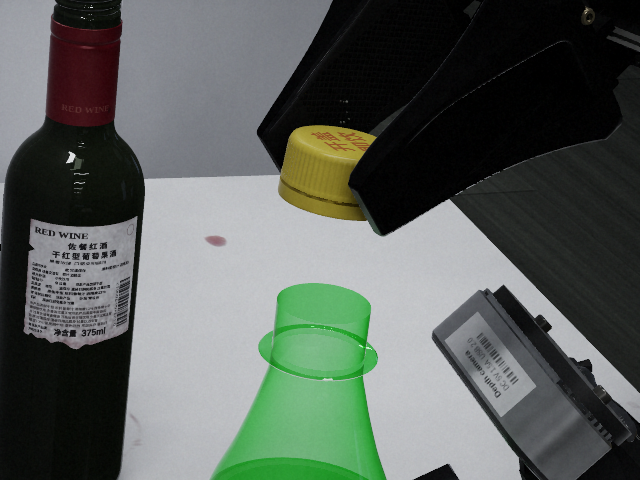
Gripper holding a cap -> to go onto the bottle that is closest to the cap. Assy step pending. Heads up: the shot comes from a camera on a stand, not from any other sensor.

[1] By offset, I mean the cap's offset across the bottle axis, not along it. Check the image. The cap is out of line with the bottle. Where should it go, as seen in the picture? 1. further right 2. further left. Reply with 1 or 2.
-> 1

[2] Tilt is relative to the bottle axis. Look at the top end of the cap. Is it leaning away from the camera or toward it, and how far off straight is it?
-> Away from the camera, 4 degrees

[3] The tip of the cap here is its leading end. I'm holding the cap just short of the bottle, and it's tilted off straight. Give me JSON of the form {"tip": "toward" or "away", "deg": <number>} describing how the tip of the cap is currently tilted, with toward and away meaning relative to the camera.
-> {"tip": "toward", "deg": 4}

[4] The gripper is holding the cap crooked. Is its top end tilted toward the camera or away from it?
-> away

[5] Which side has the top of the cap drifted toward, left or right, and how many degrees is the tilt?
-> Right, 4°

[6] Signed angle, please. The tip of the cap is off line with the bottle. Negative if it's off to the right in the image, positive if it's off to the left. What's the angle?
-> 4°

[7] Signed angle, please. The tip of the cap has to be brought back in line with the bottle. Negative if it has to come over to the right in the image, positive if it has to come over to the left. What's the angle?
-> -4°
